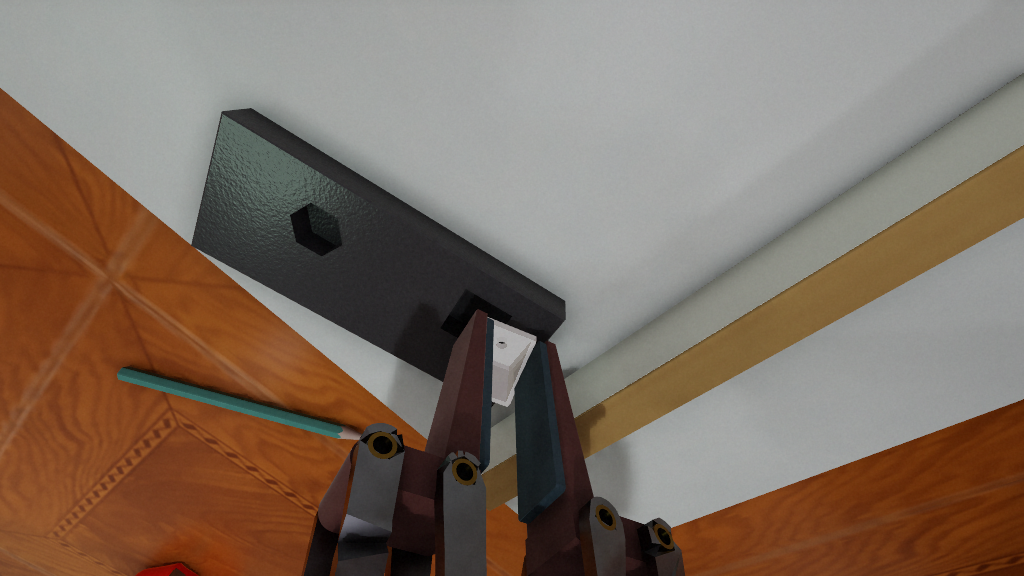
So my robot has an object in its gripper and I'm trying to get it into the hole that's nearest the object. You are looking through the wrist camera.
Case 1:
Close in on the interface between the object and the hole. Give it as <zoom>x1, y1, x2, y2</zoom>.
<zoom>390, 230, 580, 420</zoom>
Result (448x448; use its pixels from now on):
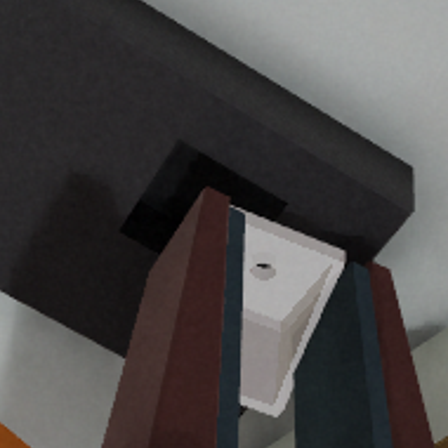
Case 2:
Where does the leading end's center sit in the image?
(259, 266)
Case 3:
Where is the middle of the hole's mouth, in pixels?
(201, 217)
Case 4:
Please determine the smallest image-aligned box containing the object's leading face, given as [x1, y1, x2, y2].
[177, 205, 345, 321]
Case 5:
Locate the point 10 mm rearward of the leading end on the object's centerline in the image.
(253, 313)
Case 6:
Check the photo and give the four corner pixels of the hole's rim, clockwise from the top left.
(178, 139), (288, 203), (222, 290), (118, 231)
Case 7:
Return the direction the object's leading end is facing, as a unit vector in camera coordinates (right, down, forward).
[0.07, -0.66, 0.75]
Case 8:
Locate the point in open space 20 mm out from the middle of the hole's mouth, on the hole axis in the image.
(177, 286)
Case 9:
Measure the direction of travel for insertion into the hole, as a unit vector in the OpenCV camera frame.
[0.11, -0.46, 0.88]
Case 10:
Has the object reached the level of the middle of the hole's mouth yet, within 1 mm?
no
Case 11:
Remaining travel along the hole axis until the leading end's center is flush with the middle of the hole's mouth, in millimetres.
7 mm
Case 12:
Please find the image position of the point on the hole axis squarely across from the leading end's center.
(193, 240)
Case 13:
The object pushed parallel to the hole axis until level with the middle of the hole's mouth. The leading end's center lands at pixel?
(264, 243)
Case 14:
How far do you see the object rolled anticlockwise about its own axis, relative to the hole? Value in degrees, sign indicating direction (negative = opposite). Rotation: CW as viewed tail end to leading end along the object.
4
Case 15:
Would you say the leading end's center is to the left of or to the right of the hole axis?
right
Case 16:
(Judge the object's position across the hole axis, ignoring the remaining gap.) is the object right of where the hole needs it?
yes
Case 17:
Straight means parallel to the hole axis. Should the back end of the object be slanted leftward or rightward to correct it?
It should be slanted leftward.
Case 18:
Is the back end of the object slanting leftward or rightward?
It slants rightward.
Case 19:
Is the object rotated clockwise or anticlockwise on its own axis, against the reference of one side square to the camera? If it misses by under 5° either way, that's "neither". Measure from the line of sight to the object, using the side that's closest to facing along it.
clockwise
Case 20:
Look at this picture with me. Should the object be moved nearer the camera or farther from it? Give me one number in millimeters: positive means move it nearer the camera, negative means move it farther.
+2 mm
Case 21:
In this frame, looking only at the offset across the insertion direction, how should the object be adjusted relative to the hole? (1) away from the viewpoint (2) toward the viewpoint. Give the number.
2
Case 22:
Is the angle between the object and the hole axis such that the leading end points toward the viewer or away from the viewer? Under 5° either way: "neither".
toward
